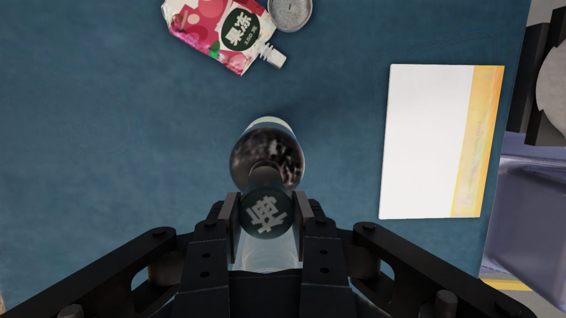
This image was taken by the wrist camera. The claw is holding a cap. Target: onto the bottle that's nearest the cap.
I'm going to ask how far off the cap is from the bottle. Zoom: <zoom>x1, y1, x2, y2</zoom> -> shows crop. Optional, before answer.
<zoom>230, 140, 330, 240</zoom>
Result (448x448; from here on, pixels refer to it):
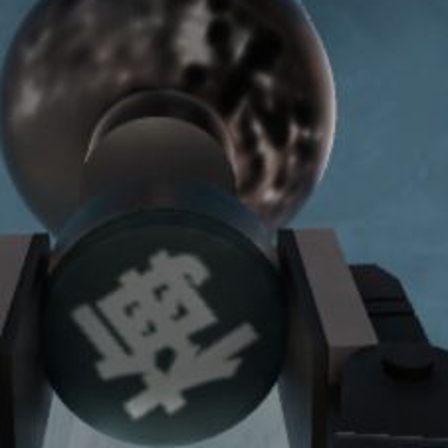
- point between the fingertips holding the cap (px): (165, 323)
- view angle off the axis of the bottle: 18°

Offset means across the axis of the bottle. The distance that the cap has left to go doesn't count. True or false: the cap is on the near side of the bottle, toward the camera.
False

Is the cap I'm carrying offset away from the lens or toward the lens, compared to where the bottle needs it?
It's offset away from the lens.

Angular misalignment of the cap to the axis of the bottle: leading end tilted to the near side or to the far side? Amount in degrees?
0°
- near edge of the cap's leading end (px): (172, 173)
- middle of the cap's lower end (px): (164, 285)
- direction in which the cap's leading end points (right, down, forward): [-0.05, -0.23, 0.97]
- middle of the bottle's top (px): (158, 192)
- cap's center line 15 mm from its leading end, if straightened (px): (161, 335)
